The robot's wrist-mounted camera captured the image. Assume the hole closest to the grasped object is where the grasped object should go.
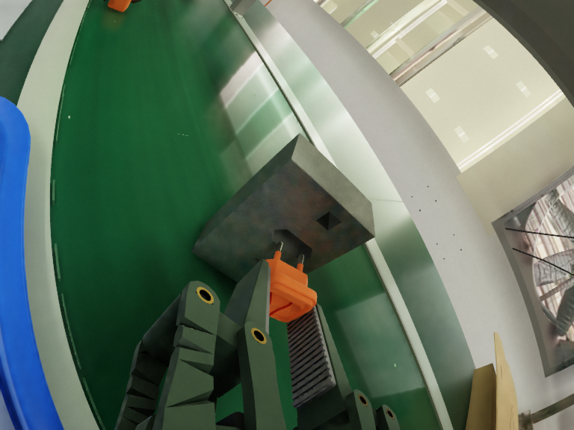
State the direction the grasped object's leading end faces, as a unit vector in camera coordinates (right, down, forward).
[0.15, -0.62, 0.77]
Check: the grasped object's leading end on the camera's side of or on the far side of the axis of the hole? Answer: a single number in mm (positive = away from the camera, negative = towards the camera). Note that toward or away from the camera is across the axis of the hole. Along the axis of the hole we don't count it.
2.4
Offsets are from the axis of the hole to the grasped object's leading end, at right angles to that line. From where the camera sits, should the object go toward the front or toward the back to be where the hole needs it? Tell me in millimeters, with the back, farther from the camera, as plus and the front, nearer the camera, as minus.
-2.4 mm
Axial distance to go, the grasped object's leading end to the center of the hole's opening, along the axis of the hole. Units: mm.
2.1 mm
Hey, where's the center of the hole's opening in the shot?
(292, 244)
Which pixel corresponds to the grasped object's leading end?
(291, 249)
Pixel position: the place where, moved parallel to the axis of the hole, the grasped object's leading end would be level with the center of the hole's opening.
(291, 247)
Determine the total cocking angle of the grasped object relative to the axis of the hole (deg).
2°
